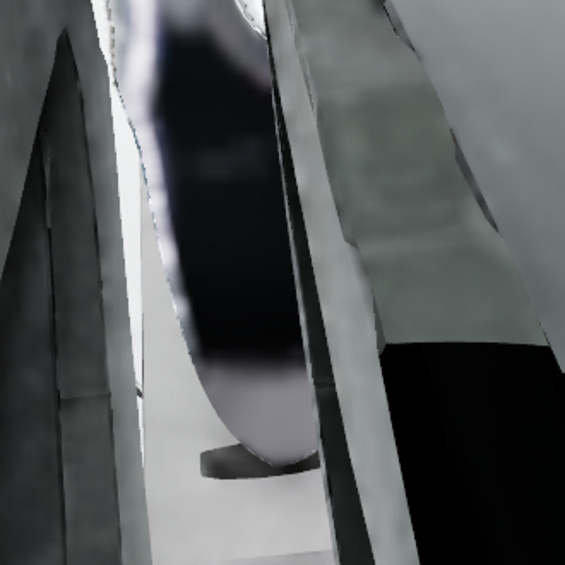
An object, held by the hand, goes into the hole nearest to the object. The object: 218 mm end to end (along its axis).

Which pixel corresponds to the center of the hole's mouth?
(268, 458)
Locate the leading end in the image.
(284, 463)
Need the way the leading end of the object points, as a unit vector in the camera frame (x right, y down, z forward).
[0.07, 0.39, 0.92]
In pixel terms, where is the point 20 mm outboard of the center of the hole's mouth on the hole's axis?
(256, 393)
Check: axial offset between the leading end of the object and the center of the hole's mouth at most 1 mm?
Yes
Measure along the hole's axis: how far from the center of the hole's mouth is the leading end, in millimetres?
0.2 mm
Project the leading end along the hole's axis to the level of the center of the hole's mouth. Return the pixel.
(284, 464)
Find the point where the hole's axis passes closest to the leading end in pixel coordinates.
(268, 457)
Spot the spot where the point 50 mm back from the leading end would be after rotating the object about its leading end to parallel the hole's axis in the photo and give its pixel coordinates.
(253, 271)
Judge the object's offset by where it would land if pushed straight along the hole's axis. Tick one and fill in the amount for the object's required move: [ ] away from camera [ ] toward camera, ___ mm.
Away from camera, 1.6 mm
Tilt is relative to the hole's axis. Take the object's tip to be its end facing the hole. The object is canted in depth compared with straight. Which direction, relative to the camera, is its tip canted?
Away from the camera
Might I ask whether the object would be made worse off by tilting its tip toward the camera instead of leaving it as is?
No
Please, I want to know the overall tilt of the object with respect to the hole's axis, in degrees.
11.3°
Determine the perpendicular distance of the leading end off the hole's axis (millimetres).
2.8 mm
